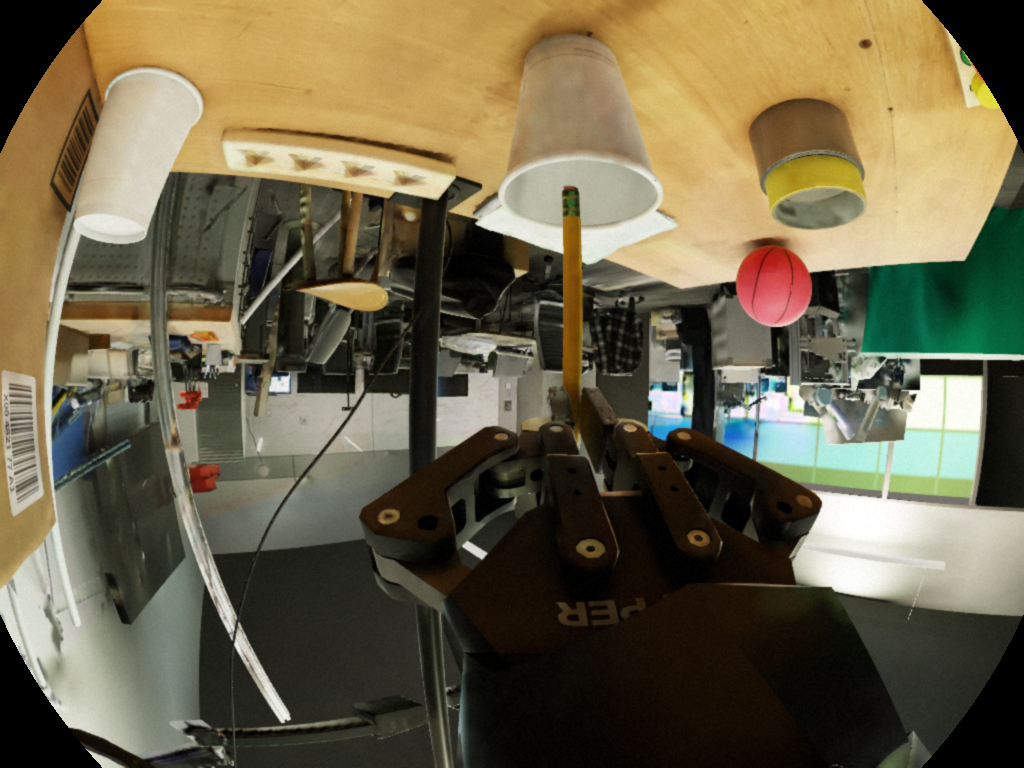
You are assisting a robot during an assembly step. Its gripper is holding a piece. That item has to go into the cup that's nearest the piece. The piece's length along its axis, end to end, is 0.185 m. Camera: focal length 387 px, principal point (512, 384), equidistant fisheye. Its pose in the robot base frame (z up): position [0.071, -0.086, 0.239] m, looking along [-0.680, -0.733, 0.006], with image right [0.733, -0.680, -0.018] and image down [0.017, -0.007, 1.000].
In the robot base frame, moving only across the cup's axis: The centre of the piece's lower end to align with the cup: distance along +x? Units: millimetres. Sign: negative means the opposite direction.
-5.2

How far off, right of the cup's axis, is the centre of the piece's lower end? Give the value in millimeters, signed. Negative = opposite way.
-5.0

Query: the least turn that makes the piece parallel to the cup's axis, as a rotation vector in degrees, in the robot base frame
[1, 0, 0]

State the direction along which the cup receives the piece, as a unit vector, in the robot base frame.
[0.00, 0.00, -1.00]

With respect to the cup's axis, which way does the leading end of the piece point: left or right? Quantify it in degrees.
0°

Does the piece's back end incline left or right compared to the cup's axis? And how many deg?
0°

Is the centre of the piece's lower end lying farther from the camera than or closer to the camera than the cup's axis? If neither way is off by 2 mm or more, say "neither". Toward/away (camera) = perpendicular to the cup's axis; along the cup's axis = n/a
Closer

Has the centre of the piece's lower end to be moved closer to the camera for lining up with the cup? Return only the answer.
No

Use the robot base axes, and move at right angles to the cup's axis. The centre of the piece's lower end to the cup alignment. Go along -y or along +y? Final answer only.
-y

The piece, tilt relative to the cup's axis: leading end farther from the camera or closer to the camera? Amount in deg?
Farther, 1°

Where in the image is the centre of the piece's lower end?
(570, 186)

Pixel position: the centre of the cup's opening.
(580, 200)

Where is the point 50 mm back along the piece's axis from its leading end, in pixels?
(572, 280)

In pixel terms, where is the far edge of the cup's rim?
(580, 229)

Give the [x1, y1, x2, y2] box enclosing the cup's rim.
[504, 160, 657, 229]

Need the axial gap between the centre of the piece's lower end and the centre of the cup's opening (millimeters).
0.1 mm

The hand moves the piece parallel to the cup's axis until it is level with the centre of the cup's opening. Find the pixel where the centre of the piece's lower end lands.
(570, 186)

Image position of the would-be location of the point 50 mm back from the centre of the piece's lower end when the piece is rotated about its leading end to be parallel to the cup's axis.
(572, 280)
